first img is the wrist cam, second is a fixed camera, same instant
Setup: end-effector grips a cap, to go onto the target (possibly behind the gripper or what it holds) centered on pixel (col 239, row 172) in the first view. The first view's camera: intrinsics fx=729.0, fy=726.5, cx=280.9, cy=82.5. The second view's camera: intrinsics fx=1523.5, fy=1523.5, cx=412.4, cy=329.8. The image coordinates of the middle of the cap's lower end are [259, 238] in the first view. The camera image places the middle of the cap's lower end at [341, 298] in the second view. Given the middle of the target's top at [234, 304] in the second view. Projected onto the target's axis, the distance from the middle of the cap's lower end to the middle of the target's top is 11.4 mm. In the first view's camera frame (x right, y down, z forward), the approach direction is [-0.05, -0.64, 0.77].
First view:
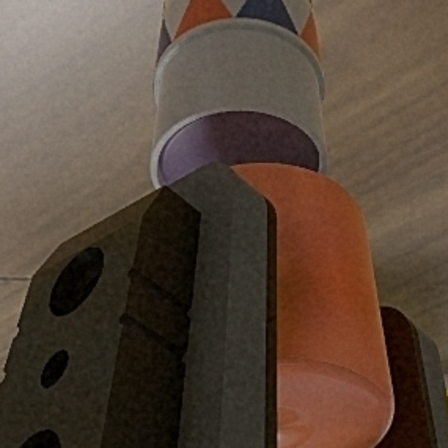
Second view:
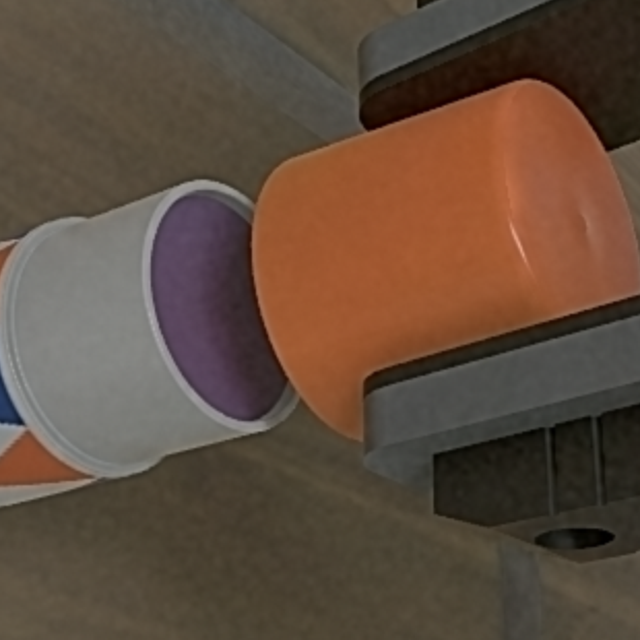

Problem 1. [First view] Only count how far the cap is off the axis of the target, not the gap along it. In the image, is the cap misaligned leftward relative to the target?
No
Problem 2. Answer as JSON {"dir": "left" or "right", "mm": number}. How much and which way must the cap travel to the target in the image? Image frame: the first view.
{"dir": "left", "mm": 2.5}
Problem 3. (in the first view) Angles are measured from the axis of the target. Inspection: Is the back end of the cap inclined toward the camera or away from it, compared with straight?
The back end is inclined 2.0° toward the camera.
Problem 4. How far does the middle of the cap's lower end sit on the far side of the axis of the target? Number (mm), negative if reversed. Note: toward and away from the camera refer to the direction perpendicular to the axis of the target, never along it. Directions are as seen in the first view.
+0.2
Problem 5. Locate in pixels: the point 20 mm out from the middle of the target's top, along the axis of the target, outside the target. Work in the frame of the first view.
[240, 296]
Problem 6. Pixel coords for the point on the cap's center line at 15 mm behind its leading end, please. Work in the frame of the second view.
[481, 254]
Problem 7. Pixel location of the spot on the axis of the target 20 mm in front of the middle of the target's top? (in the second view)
[406, 250]
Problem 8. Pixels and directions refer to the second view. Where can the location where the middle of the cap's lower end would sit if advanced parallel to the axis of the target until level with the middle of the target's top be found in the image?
[245, 326]
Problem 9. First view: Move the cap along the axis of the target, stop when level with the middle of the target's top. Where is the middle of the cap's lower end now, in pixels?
[257, 173]
